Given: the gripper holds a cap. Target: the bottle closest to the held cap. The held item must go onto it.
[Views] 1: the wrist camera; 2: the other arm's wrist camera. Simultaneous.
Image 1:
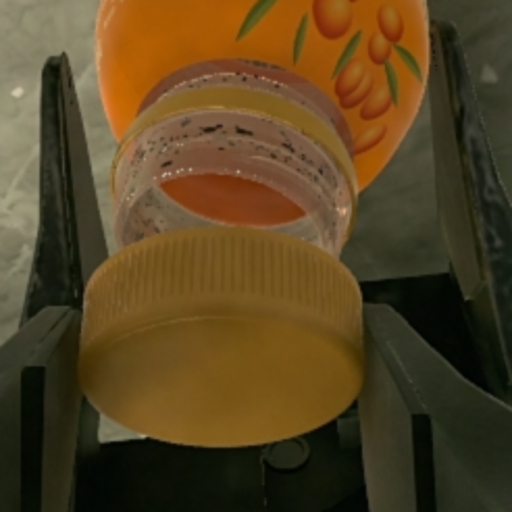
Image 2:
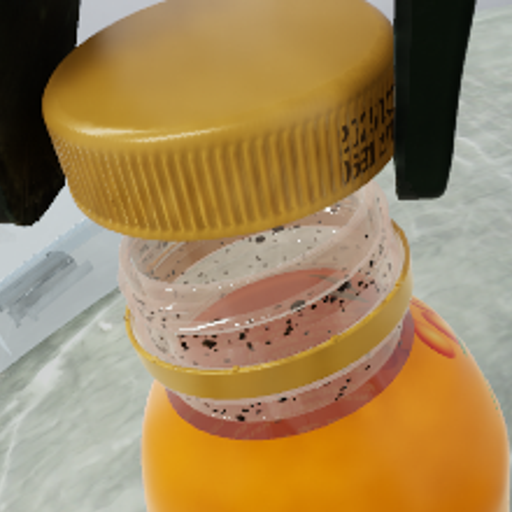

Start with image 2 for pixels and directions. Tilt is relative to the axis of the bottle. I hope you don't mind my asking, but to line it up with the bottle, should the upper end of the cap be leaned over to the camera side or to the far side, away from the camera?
Far side

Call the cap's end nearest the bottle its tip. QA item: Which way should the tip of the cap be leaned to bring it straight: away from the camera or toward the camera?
The tip should be leaned 9° toward the camera.

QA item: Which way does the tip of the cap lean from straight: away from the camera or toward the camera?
The tip leans 9° away from the camera.

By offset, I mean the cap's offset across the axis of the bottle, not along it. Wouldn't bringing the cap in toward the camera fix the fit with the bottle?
No

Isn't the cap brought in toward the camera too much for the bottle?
Yes

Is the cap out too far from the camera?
No

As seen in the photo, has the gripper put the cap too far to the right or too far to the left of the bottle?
It has put it too far to the right.

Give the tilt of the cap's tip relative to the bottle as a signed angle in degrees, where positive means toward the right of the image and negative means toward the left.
-4°

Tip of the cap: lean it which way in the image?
Right
